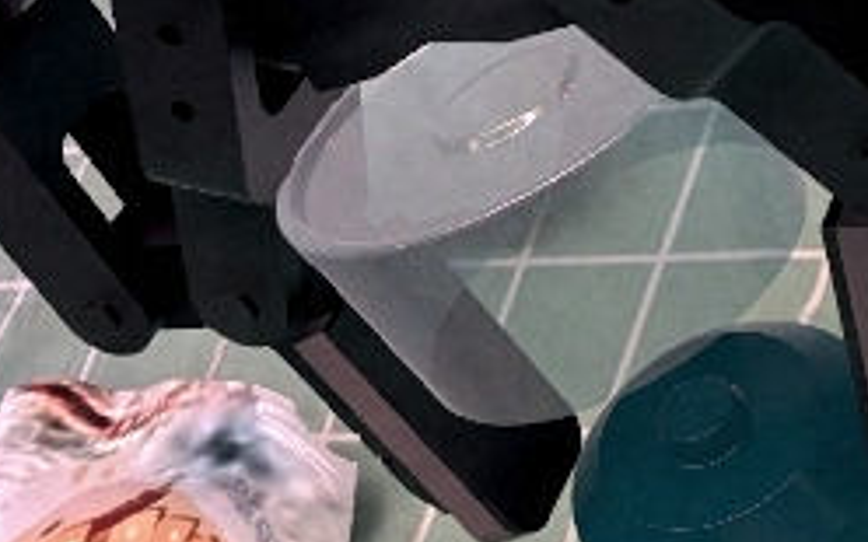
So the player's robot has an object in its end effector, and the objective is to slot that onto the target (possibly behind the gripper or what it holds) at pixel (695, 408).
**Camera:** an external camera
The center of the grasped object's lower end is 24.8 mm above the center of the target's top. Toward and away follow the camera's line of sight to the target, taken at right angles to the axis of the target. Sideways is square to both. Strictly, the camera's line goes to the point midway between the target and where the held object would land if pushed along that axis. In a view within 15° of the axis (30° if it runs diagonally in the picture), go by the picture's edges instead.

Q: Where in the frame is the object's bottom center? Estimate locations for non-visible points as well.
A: [614, 278]
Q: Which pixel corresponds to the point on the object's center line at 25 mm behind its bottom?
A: [503, 96]
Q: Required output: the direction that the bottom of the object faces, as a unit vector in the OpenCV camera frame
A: [0.43, 0.69, 0.59]
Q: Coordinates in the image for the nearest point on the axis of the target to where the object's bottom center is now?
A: [614, 280]
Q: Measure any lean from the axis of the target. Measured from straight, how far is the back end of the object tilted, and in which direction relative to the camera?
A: 15°, away from the camera
